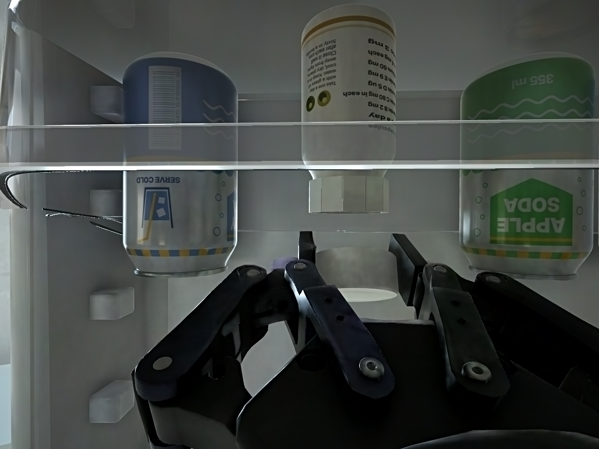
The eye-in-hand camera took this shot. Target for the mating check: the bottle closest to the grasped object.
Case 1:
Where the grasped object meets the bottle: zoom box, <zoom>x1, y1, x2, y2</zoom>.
<zoom>260, 180, 390, 310</zoom>
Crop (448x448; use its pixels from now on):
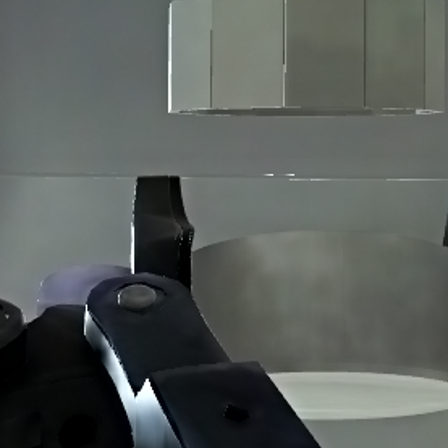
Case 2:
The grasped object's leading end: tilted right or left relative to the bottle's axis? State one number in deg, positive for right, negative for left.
-3
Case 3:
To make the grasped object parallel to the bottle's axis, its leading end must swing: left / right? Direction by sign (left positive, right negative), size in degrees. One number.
-3
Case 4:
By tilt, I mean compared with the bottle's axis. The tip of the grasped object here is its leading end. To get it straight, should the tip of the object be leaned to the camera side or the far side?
Lean it 23° to the camera side.
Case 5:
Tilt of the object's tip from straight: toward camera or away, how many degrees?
Away, 23°
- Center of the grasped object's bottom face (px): (316, 274)
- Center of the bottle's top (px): (301, 113)
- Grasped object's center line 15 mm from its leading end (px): (320, 373)
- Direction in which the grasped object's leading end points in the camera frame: [0.03, -0.93, 0.37]
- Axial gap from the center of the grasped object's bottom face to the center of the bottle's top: 24 mm
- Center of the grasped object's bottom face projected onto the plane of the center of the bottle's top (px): (318, 115)
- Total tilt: 23 degrees
